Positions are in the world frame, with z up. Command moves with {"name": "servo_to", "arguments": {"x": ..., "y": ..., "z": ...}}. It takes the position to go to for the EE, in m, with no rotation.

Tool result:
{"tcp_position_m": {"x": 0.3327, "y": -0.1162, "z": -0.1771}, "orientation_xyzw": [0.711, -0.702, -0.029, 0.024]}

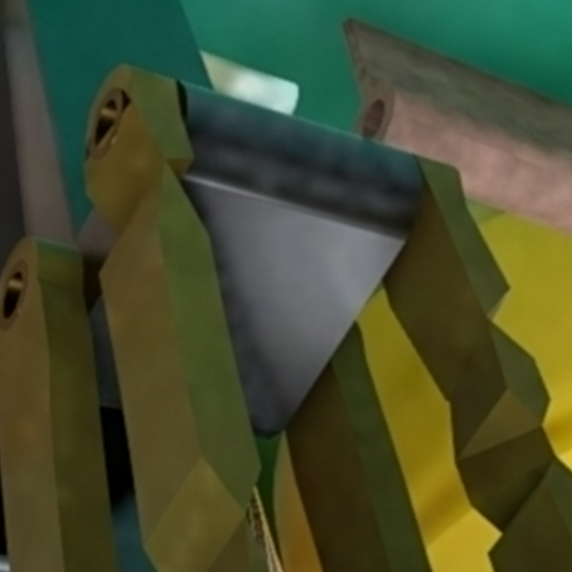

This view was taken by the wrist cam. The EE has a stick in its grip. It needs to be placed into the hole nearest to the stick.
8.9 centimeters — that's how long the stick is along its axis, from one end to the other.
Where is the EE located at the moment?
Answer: {"x": 0.3327, "y": -0.1162, "z": -0.1771}
